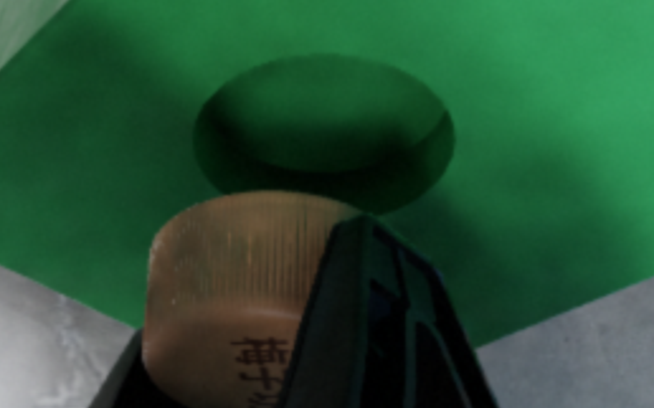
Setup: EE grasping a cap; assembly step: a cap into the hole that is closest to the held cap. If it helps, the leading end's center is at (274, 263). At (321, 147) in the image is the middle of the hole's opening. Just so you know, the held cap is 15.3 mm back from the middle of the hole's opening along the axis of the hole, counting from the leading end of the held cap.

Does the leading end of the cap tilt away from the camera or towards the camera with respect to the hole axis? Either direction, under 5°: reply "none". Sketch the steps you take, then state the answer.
If it were straight, the cap would be seen about 56° from end-on
It's seen about 57° from end-on
Its rear end leans 57 - 56 = 1° away from the camera, so its leading end points towards the camera
Answer: none
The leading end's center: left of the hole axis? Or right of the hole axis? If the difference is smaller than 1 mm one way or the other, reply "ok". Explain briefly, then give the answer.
Leading end at (274, 263), hole at (321, 147)
Gap along the axis ≈ 15.3 mm
Pushed straight in, it lands at (279, 165)
Its miss has a component of 40.9 px left
Scale that way ≈ 7.97 px/mm
Offset = 40.9 / 7.97 = 5.1 mm
Answer: left
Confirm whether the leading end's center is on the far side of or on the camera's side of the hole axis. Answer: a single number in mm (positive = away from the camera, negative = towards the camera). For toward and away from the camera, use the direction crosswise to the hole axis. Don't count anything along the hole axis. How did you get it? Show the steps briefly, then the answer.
Leading end at (274, 263), hole at (321, 147)
Gap along the axis ≈ 15.3 mm
Pushed straight in, it lands at (279, 165)
Its miss has a component of 18.5 px away from the camera
Scale that way ≈ 5.1 px/mm
Offset = 18.5 / 5.1 = 3.6 mm
Answer: +3.6
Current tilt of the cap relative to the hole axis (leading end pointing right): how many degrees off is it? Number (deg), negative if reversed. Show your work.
Leading end at (274, 263)
10 mm back along its center line: (271, 336)
If it were straight, that would be at (270, 335)
The difference has a component of 1.7 px right
At about 8.68 px/mm, that's 1.7 / 8.68 = 0.2 mm
Its rear end leans asin(0.2 / 10) = 1° that way, so its leading end points left
Answer: -1
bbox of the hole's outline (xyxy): [192, 53, 454, 224]
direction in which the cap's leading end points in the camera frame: [0.08, -0.86, 0.51]
